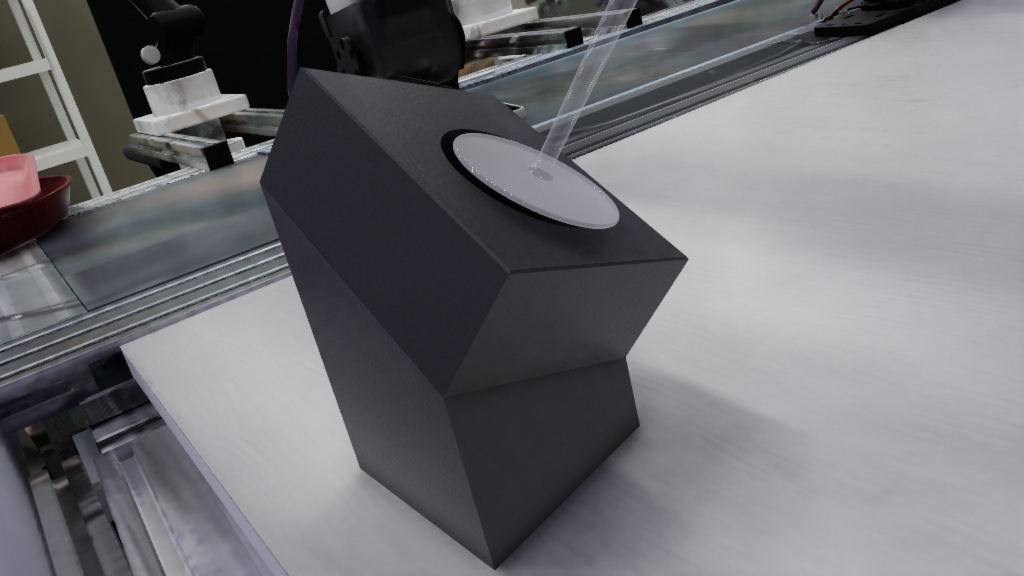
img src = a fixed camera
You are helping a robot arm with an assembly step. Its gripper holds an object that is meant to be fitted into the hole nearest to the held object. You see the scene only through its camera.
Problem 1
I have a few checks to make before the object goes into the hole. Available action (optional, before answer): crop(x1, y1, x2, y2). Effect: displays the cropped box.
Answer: crop(340, 0, 770, 430)
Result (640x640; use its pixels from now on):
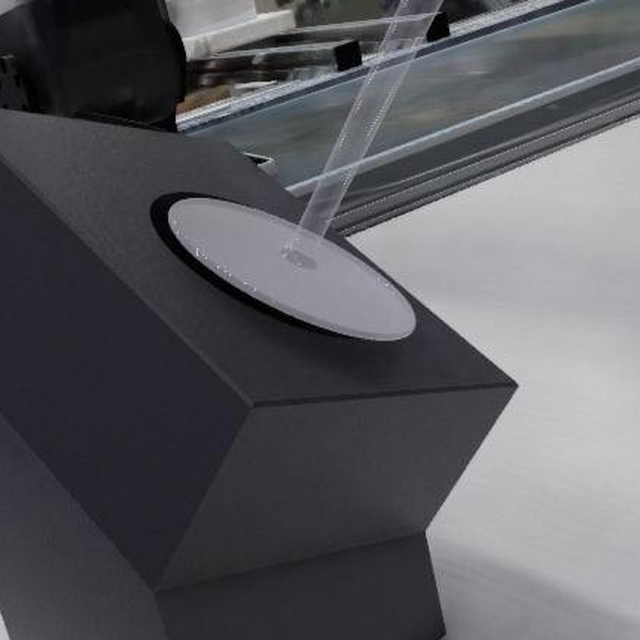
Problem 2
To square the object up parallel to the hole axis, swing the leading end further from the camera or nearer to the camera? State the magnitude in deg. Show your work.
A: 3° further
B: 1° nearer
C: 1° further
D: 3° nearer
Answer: If it were straight, the object would be seen about 70° from end-on
It's seen about 73° from end-on
Its back end leans 73 - 70 = 3° further from the camera, so its leading end points nearer to the camera
Answer: A
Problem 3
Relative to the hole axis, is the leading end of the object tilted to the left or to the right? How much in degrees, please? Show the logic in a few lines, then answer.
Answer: Leading end at (292, 269)
50 mm back along its center line: (400, 46)
If it were straight, that would be at (406, 51)
The difference has a component of 7.0 px to the left
At about 5.18 px/mm, that's 7.0 / 5.18 = 1.4 mm
Its back end leans asin(1.4 / 50) = 2° that way, so its leading end points to the right
Answer: Right, 2°
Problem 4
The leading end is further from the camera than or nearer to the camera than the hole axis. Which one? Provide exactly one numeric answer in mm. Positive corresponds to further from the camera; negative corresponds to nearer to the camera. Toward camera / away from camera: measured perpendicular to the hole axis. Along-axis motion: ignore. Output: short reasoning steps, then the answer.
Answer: Leading end at (292, 269), hole at (272, 262)
Gap along the axis ≈ 3.4 mm
Pushed straight in, it lands at (285, 283)
Its miss has a component of 12.8 px nearer to the camera
Scale that way ≈ 1.63 px/mm
Offset = 12.8 / 1.63 = 7.9 mm
Answer: -7.9
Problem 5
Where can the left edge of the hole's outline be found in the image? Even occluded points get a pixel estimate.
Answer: (154, 200)
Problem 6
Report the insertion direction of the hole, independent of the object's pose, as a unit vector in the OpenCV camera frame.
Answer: [-0.43, 0.79, 0.45]
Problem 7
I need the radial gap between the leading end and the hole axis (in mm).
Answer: 9.0 mm
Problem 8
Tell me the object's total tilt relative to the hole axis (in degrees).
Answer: 3°
